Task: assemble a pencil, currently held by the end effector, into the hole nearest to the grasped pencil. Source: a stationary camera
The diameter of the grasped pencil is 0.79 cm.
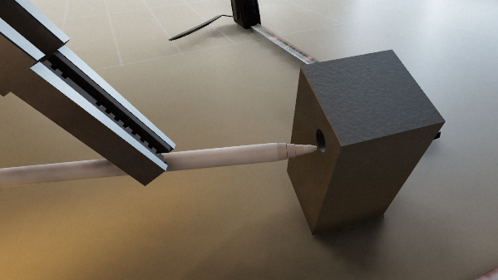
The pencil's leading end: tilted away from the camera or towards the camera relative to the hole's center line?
Towards
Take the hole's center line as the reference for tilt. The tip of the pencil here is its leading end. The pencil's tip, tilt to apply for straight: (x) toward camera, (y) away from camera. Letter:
y
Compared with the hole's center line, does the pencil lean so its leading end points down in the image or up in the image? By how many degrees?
Down, 8°
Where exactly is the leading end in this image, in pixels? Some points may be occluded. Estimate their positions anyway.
[317, 148]
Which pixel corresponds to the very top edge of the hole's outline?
[317, 128]
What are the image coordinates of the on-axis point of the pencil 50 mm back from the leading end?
[200, 159]
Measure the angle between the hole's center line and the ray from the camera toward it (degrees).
70°
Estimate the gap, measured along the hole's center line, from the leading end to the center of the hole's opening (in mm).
1.9 mm
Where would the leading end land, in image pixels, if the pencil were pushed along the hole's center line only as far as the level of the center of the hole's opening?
[321, 147]
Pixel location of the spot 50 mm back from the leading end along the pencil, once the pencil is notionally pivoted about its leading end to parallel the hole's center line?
[199, 176]
